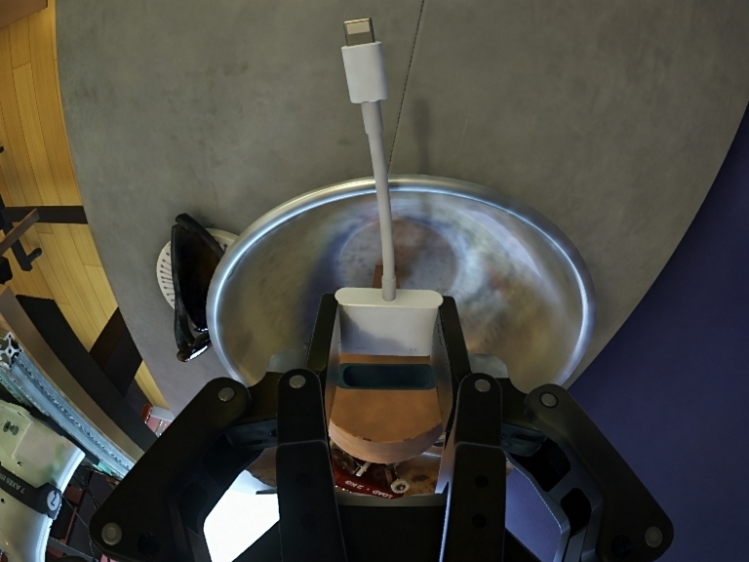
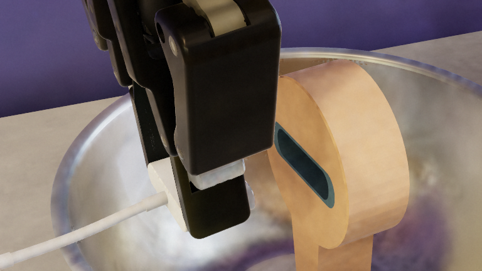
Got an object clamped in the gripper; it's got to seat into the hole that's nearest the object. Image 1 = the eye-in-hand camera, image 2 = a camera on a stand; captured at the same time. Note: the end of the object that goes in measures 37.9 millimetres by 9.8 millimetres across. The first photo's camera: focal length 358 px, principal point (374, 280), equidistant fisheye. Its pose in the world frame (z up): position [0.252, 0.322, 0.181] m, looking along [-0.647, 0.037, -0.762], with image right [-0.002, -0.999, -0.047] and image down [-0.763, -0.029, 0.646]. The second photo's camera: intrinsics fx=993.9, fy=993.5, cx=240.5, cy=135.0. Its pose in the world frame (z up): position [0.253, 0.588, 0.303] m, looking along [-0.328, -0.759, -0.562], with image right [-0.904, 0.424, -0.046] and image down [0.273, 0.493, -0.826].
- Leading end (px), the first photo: (386, 347)
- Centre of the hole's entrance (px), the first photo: (386, 376)
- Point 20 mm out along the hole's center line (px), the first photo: (387, 349)
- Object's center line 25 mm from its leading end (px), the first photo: (388, 303)
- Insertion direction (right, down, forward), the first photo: [0.00, 0.76, 0.65]
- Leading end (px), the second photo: (235, 174)
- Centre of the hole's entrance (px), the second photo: (302, 163)
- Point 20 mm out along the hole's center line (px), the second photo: (253, 178)
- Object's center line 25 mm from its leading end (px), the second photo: (170, 192)
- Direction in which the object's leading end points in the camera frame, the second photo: [0.91, -0.25, 0.33]
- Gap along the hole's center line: 27 mm
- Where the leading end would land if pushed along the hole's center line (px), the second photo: (302, 153)
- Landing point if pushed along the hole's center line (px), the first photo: (385, 385)
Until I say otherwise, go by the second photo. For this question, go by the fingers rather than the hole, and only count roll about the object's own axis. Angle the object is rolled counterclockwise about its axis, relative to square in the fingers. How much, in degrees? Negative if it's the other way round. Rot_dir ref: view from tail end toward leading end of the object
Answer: -1
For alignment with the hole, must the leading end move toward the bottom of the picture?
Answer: Yes
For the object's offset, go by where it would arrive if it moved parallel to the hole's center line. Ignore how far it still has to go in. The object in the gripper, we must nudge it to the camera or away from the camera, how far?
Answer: Away from the camera, 3 mm.
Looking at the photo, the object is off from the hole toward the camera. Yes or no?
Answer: Yes
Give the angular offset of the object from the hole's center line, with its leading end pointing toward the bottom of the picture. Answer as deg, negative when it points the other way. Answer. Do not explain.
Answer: +1
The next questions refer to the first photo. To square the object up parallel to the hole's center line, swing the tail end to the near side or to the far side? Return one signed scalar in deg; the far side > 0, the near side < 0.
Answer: +1
